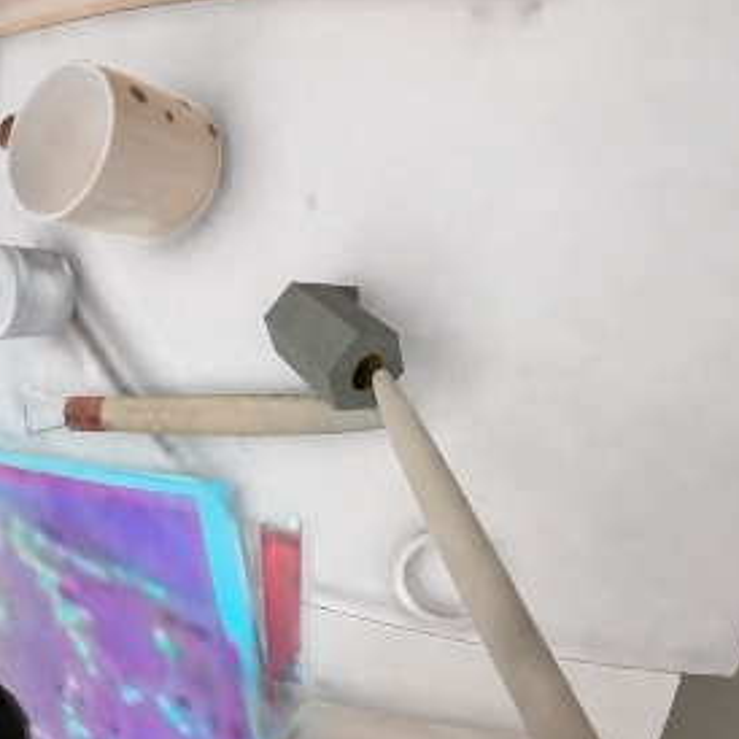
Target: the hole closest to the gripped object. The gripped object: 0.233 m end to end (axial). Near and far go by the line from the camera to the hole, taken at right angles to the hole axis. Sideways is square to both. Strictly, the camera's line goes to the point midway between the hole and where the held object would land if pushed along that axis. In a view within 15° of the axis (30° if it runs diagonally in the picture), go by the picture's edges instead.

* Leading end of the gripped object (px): [379, 375]
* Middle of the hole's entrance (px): [367, 372]
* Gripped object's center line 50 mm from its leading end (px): [422, 462]
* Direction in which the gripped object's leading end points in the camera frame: [-0.34, -0.52, 0.78]
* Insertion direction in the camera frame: [-0.62, -0.42, 0.66]
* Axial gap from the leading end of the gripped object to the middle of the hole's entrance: 7 mm
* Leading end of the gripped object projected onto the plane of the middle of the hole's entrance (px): [369, 367]
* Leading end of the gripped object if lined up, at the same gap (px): [376, 380]
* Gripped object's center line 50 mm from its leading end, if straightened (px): [464, 443]
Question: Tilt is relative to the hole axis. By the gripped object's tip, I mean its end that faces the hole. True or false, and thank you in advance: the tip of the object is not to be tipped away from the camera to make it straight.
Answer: True
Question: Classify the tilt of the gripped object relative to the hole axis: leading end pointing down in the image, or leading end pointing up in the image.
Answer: Up
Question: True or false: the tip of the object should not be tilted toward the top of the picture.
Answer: True
